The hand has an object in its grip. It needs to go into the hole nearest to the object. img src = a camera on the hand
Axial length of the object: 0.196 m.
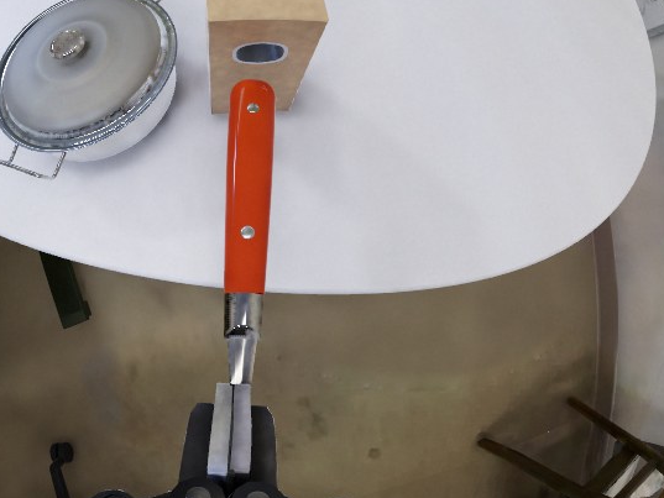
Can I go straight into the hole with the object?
No. Tilt the object's rear end 7° to the right and 11° away from the viewer, pivoting on its leading end. Move the object 4.2 mm to the right and 4.2 mm toward the viewer. Then push it straight in.

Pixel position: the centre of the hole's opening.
(260, 53)

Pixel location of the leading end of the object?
(253, 82)

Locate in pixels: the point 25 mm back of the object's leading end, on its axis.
(251, 131)

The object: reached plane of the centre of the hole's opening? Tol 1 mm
No

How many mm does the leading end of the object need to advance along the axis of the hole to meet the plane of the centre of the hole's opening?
11.7 mm
